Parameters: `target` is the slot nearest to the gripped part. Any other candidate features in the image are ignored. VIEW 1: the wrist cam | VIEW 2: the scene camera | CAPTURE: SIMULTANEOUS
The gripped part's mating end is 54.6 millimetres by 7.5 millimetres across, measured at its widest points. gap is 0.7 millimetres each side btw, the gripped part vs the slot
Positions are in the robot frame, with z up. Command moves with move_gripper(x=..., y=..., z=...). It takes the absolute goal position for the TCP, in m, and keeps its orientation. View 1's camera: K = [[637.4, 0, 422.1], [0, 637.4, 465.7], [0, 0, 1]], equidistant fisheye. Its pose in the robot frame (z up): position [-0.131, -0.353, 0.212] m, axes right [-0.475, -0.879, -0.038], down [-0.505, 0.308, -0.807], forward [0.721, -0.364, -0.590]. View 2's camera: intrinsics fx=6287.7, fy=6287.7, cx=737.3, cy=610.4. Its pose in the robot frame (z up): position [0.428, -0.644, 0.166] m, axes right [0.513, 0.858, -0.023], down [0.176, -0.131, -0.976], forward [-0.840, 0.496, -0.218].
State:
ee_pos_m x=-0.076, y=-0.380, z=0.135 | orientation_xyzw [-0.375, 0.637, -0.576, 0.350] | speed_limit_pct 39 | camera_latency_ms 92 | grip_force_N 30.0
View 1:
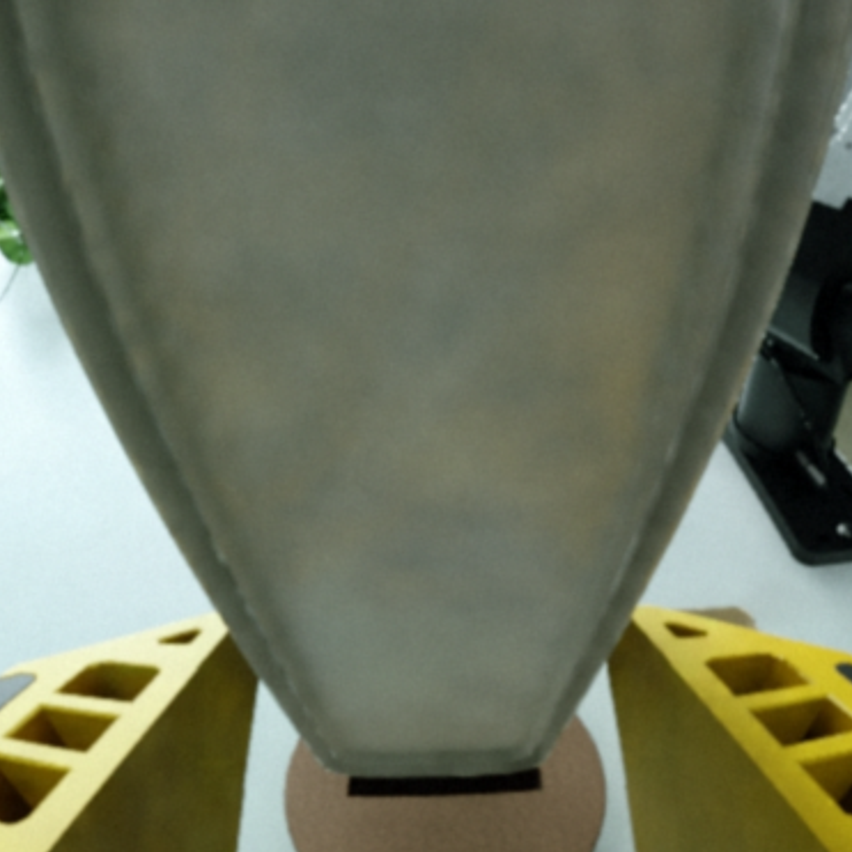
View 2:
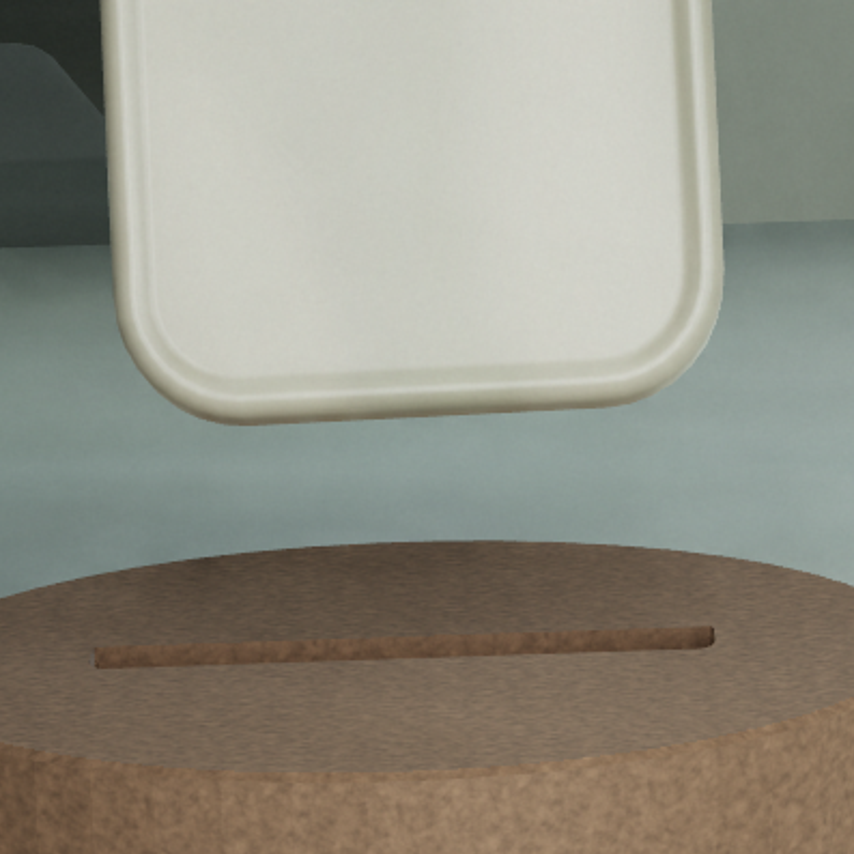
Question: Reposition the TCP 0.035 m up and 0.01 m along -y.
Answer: move_gripper(x=-0.076, y=-0.390, z=0.170)
